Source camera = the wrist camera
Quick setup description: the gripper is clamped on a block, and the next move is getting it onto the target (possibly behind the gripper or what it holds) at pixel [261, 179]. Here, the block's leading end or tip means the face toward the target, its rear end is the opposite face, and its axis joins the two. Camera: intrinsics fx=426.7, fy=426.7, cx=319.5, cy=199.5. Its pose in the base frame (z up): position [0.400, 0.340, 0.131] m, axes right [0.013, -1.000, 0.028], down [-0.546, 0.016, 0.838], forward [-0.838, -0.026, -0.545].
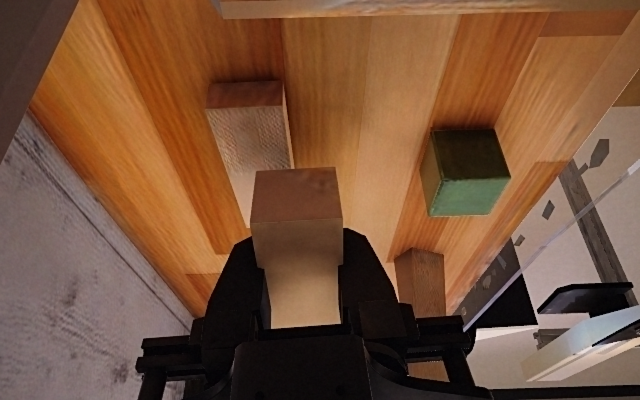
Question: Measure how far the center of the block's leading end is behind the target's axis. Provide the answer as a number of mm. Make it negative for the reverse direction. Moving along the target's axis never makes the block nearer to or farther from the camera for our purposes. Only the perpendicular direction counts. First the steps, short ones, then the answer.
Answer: Leading end at x=301, y=229, target at x=261, y=179
Gap along the axis ≈ 30.0 mm
Pushed straight on, it lands at x=300, y=171
Its miss has a component of 9.7 px toward the viewer
Scale that way ≈ 1.31 px/mm
Offset = 9.7 / 1.31 = 7.4 mm
Answer: -7.4

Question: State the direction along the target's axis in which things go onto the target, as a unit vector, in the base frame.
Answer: [0.00, 0.00, -1.00]

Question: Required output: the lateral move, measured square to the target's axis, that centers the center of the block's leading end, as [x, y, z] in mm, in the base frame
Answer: [-6.0, 18.2, 0.0]

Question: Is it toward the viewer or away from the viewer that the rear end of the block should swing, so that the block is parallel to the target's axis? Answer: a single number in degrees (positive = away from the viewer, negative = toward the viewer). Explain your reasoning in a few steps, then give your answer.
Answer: If it were straight, the block would be seen about 61° from end-on
It's seen about 42° from end-on
Its rear end leans 61 - 42 = 19° toward the viewer, so its leading end points away from the viewer
Answer: 19

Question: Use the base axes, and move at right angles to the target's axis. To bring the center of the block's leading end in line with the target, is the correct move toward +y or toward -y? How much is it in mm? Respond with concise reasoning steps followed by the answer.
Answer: Move to the right ≈ -17.7 mm, along [-0.08, -1.00, 0.00]
Move away from the viewer ≈ 7.4 mm, along [-1.00, 0.08, 0.00]
y: -17.7 × -1.0 + 7.4 × 0.08 = 18.3 mm
Answer: +y, 18.3 mm

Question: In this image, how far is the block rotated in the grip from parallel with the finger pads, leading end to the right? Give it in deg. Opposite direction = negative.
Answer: 1

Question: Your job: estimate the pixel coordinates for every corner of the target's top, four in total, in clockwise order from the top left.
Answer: x=203, y=109, x=283, y=105, x=300, y=227, x=246, y=229

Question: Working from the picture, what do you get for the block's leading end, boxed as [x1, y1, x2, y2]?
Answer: [255, 165, 337, 281]

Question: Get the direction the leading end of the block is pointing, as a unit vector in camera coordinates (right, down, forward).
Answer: [-0.05, -0.62, 0.78]

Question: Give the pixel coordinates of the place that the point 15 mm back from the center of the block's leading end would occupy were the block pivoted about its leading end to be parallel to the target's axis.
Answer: x=301, y=263
